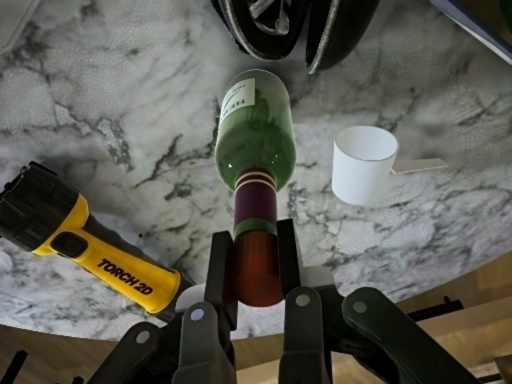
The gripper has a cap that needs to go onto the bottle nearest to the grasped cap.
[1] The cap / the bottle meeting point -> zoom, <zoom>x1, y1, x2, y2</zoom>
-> <zoom>210, 190, 330, 310</zoom>
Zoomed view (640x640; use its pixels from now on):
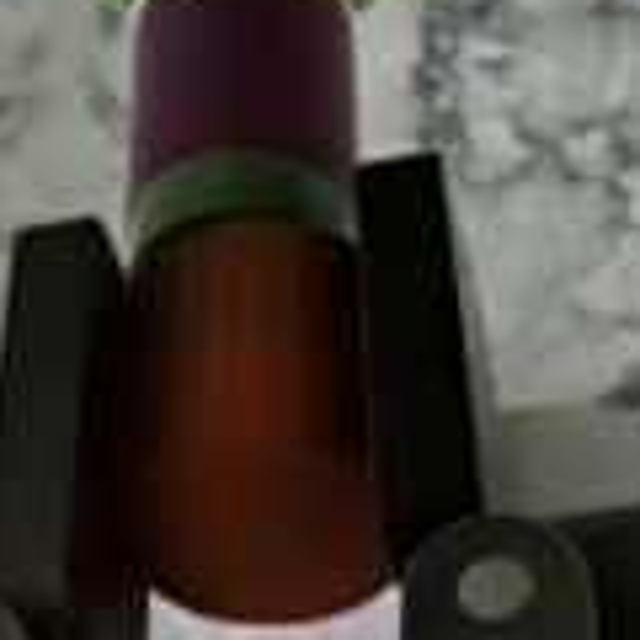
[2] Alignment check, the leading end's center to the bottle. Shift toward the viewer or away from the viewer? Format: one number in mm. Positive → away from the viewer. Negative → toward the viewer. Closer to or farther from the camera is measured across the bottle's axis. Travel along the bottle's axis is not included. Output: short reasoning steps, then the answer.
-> Leading end at [266, 323], bottle at [242, 297]
Gap along the axis ≈ 6.0 mm
Pushed straight on, it lands at [265, 273]
Its miss has a component of 24.2 px toward the viewer
Scale that way ≈ 8.49 px/mm
Offset = 24.2 / 8.49 = 2.9 mm
So: 2.9
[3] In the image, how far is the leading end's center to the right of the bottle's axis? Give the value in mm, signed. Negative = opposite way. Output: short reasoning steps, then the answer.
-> Leading end at [266, 323], bottle at [242, 297]
Gap along the axis ≈ 6.0 mm
Pushed straight on, it lands at [265, 273]
Its miss has a component of 22.9 px to the right
Scale that way ≈ 11.69 px/mm
Offset = 22.9 / 11.69 = 2.0 mm
So: 2.0
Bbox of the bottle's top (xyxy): [123, 207, 362, 380]
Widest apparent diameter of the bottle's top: 239 px
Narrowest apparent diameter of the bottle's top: 173 px
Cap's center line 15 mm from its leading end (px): [267, 464]
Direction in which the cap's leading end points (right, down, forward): [0.00, -0.61, 0.80]
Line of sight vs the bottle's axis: 44 degrees
